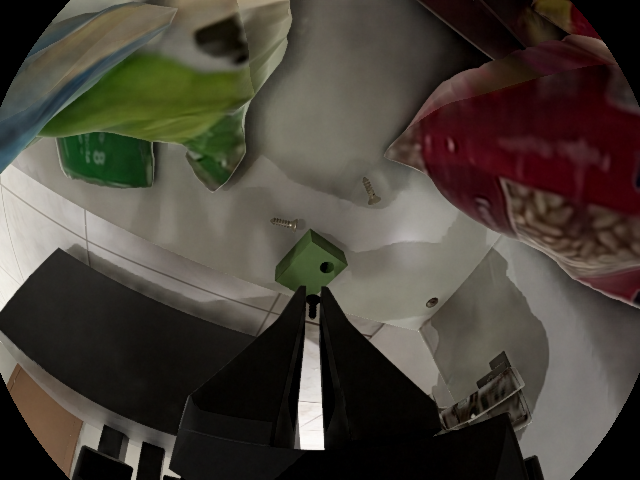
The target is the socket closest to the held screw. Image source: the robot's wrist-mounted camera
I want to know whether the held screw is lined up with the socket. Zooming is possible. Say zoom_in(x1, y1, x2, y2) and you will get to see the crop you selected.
zoom_in(250, 230, 360, 340)
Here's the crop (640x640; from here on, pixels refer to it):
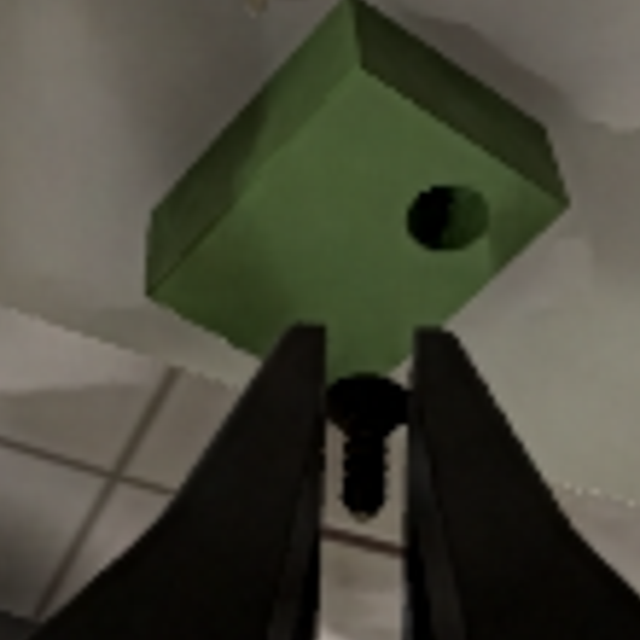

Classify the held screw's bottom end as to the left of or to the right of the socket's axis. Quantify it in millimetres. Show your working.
Leading end at (367, 400), socket at (448, 218)
Gap along the axis ≈ 24.9 mm
Pushed straight in, it lands at (346, 219)
Its miss has a component of 100.5 px to the left
Scale that way ≈ 10.26 px/mm
Offset = 100.5 / 10.26 = 9.8 mm
Final answer: Left, 9.8 mm

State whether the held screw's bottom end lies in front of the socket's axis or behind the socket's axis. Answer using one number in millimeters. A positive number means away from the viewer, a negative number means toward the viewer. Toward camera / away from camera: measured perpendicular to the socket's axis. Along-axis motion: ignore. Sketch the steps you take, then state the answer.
Leading end at (367, 400), socket at (448, 218)
Gap along the axis ≈ 24.9 mm
Pushed straight in, it lands at (346, 219)
Its miss has a component of 15.1 px toward the viewer
Scale that way ≈ 8.08 px/mm
Offset = 15.1 / 8.08 = 1.9 mm
Final answer: -1.9

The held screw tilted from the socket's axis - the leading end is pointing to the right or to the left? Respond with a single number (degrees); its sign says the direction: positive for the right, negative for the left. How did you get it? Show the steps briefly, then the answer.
Leading end at (367, 400)
10 mm back along its center line: (364, 497)
If it were straight, that would be at (378, 489)
The difference has a component of 15.7 px to the left
At about 12.8 px/mm, that's 15.7 / 12.8 = 1.2 mm
Its rear end leans asin(1.2 / 10) = 7° that way, so its leading end points to the right
Final answer: 7
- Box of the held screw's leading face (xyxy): [321, 370, 413, 427]
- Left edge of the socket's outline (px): (405, 225)
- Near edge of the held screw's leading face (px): (360, 371)
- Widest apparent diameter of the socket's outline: 87 px
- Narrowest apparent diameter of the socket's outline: 67 px
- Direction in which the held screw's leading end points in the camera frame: [0.01, -0.60, 0.80]
